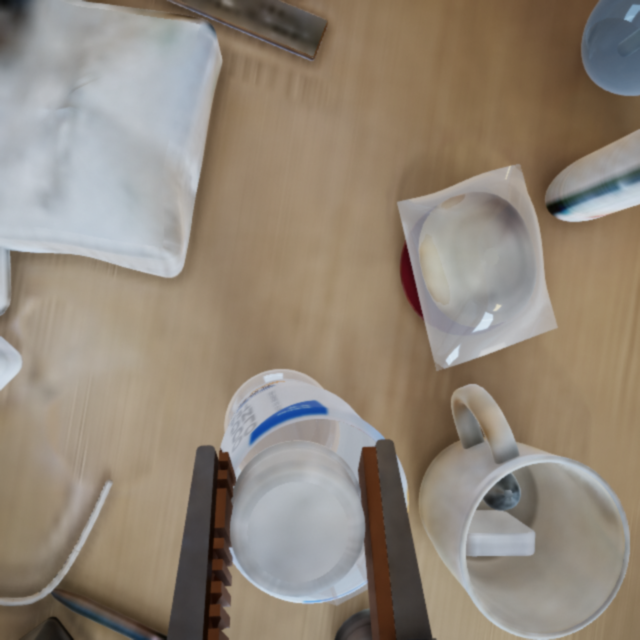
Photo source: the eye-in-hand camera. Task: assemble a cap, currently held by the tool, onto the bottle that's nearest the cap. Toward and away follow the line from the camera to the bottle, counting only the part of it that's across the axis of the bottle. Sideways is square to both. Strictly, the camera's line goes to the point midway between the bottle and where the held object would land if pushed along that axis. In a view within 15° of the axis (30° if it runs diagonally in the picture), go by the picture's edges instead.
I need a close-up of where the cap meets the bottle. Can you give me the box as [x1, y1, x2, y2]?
[110, 260, 490, 640]
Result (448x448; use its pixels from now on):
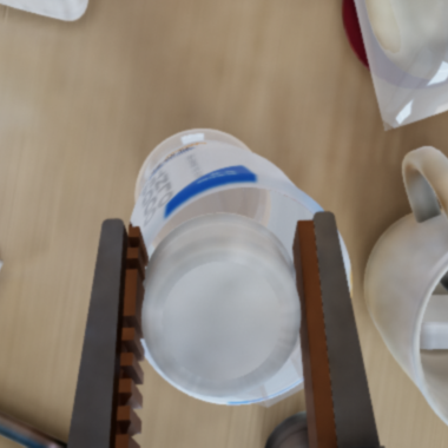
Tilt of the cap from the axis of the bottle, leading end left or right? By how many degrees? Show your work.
Leading end at (220, 288)
10 mm back along its center line: (221, 306)
If it were straight, that would be at (225, 305)
The difference has a component of 4.6 px left
At about 5.55 px/mm, that's 4.6 / 5.55 = 0.8 mm
Its back end leans asin(0.8 / 10) = 5° that way, so its leading end points right
So: Right, 5°
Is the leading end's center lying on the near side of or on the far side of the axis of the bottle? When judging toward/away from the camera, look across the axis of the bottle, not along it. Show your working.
Leading end at (220, 288), bottle at (265, 346)
Gap along the axis ≈ 4.2 mm
Pushed straight on, it lands at (218, 282)
Its miss has a component of 77.8 px to the near side
Scale that way ≈ 4.83 px/mm
Offset = 77.8 / 4.83 = 16.1 mm
So: Near side
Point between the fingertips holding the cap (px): (219, 235)
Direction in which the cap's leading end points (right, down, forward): [-0.06, 0.00, 1.00]
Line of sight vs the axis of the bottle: 23°
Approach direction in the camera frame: [-0.14, 0.02, 0.99]
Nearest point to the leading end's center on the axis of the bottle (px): (268, 355)
